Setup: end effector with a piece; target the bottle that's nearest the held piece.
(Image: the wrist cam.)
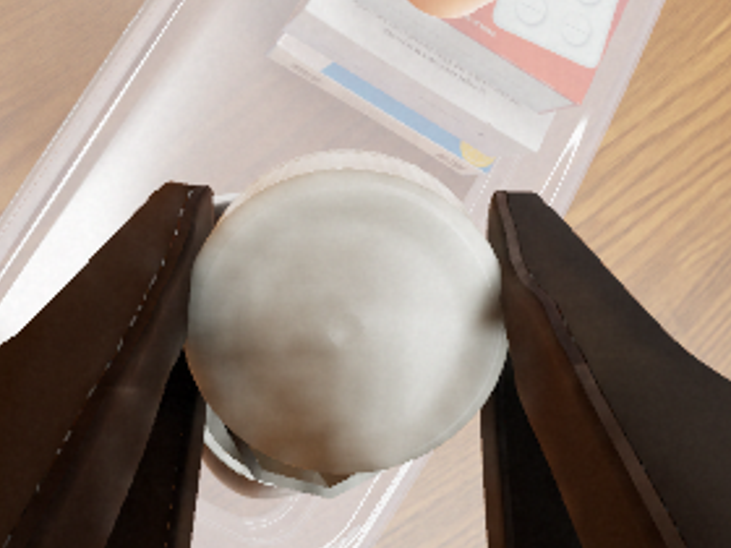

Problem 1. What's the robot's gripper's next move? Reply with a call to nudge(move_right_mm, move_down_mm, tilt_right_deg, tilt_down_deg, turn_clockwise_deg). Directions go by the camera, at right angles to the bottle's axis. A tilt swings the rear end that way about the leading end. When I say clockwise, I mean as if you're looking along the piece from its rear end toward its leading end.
nudge(0.4, 14.8, 13, -8, 0)
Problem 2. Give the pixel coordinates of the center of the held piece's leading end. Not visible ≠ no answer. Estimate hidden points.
(346, 291)
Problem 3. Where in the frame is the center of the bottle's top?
(323, 403)
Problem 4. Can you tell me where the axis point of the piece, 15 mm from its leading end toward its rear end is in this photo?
(346, 329)
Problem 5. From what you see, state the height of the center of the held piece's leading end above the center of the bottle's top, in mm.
13.1 mm
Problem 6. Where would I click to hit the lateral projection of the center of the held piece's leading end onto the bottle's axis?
(349, 427)
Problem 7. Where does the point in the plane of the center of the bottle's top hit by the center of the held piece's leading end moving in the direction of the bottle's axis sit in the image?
(320, 281)
